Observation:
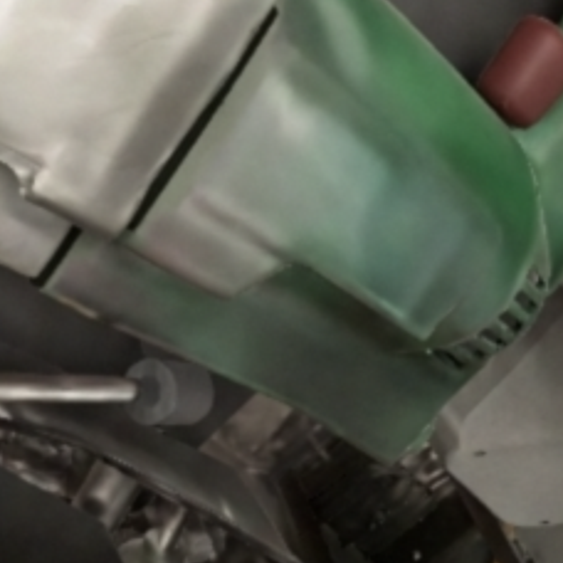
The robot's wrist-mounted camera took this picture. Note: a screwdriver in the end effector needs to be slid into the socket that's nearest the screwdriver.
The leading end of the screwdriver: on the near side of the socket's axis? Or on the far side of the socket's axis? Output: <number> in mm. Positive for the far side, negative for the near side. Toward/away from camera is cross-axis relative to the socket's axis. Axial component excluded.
0.4
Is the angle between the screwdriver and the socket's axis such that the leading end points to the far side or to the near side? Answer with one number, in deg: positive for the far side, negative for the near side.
-20
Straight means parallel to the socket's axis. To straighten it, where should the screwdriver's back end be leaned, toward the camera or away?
It should be leaned toward the camera.
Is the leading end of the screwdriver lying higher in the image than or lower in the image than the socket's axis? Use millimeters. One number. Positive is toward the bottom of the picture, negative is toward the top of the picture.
-0.4
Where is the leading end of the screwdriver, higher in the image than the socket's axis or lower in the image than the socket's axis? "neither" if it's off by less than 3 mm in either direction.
neither
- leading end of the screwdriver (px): [137, 389]
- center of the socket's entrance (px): [148, 391]
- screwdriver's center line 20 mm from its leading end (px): [65, 387]
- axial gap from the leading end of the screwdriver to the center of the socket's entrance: 4.0 mm
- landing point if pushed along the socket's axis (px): [146, 389]
